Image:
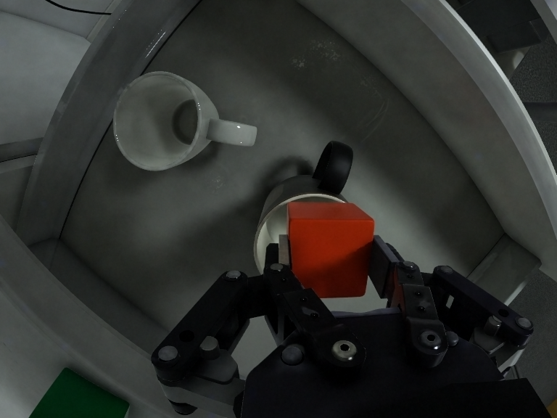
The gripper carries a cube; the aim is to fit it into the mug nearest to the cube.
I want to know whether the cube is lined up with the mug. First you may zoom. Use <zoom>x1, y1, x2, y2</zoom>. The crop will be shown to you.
<zoom>190, 100, 410, 320</zoom>
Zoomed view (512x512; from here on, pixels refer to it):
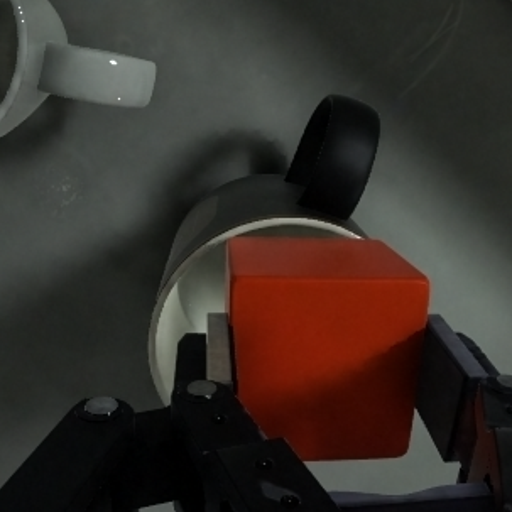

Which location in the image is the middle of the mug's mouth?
(284, 351)

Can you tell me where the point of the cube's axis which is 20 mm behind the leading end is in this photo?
(310, 335)

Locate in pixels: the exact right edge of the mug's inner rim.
(408, 314)

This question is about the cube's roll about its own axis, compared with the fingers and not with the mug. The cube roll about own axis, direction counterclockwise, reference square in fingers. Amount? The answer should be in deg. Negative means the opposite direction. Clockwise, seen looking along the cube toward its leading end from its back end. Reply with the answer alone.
-0.4

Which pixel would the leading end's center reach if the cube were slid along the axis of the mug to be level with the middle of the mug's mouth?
(299, 310)

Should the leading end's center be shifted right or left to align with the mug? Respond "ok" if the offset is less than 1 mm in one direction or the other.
left

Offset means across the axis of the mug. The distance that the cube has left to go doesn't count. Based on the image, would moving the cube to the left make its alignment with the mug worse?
No

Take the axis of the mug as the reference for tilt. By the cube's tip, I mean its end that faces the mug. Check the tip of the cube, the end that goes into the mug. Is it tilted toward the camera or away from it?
Away from it

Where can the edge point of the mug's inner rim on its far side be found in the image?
(314, 453)

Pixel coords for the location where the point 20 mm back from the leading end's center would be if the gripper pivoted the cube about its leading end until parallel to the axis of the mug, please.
(309, 340)

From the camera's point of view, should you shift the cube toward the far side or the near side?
The far side

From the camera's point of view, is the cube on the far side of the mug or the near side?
The near side

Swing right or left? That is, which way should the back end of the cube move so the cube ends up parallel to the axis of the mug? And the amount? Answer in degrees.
1.6 degrees left

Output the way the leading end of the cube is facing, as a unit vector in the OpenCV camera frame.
[0.00, -0.22, 0.98]

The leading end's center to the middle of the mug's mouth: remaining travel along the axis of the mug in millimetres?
3.2 mm

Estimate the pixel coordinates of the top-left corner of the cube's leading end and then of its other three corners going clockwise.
(226, 235), (381, 238), (367, 385), (222, 385)
